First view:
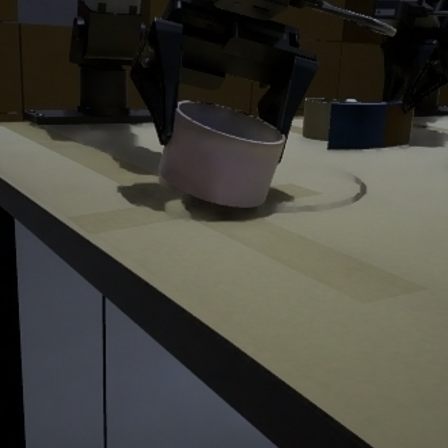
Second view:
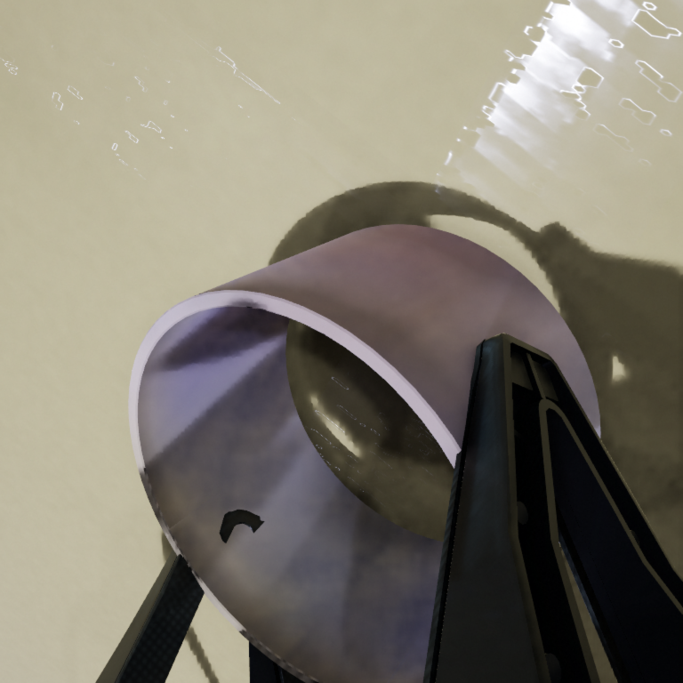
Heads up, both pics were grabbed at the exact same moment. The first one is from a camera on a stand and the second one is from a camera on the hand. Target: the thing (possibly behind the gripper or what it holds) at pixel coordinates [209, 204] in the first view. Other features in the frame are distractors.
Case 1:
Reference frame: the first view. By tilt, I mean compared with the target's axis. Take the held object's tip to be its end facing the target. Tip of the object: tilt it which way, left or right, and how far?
14° to the right
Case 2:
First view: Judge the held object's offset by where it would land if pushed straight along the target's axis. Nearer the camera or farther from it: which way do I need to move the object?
Nearer the camera.
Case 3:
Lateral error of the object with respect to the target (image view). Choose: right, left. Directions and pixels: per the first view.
Right
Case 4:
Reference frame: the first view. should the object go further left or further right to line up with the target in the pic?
further left
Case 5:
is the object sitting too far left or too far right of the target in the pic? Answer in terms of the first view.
too far right
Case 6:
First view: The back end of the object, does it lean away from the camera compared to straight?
No
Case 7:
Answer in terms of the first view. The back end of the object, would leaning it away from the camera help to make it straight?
Yes
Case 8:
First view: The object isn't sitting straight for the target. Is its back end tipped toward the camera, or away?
Toward
